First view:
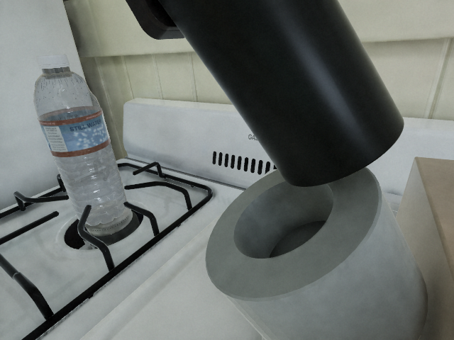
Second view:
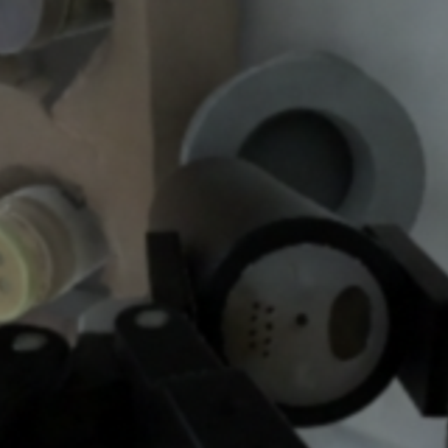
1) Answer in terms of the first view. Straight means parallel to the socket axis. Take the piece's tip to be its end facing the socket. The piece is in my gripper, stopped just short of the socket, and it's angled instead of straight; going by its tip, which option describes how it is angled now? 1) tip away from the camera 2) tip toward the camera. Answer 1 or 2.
2
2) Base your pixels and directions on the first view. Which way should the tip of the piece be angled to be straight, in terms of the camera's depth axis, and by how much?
Away from the camera, 4°
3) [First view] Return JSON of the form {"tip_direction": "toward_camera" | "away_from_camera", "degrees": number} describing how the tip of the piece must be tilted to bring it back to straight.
{"tip_direction": "away_from_camera", "degrees": 4}
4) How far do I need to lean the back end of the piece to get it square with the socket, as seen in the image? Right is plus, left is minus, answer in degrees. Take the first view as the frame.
3°
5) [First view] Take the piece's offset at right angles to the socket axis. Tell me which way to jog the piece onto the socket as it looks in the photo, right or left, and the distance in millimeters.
Left, 29.2 millimeters
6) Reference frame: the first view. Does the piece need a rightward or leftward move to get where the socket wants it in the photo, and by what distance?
Leftward, 29.2 mm
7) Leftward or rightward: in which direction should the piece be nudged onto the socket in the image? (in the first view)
Leftward
